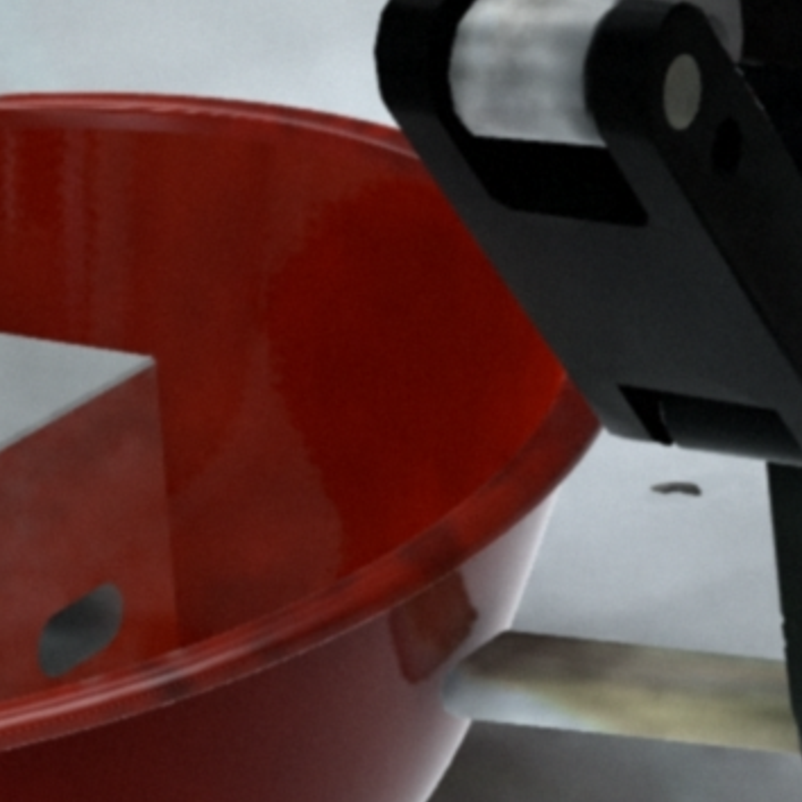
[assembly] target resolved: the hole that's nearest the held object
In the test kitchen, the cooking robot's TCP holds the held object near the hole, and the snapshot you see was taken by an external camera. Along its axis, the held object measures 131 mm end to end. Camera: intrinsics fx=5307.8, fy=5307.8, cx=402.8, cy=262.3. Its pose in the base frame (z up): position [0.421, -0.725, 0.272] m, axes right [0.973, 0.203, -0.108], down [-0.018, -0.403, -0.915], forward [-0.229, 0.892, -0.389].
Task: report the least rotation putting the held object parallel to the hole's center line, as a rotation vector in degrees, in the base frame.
[2, 4, 0]
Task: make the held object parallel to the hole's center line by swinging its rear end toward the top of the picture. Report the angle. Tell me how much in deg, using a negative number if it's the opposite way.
-4
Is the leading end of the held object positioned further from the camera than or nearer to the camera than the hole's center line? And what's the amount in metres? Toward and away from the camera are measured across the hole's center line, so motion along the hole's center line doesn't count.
further, 0.0017 m
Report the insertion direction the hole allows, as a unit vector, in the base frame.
[-0.94, 0.34, 0.00]
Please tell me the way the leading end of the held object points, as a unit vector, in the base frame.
[-0.94, 0.33, -0.08]
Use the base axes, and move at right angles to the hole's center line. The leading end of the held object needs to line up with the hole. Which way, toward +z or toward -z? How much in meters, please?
-z, 0.0017 m
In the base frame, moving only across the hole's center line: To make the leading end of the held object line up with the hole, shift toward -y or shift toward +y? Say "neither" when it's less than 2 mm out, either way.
-y
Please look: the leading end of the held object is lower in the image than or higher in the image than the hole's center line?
higher
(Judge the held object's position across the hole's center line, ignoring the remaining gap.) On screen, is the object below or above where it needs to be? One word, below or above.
above
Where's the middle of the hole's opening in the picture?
(80, 630)
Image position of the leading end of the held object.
(473, 672)
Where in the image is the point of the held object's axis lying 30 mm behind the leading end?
(744, 699)
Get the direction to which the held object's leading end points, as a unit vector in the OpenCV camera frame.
[-0.84, -0.04, 0.54]
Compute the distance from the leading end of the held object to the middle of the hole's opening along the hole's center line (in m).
0.0445 m
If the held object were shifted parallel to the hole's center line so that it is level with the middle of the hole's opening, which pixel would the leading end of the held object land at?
(96, 602)
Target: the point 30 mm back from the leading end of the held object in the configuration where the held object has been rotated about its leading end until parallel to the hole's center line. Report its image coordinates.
(747, 723)
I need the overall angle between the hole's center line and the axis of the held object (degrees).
5°
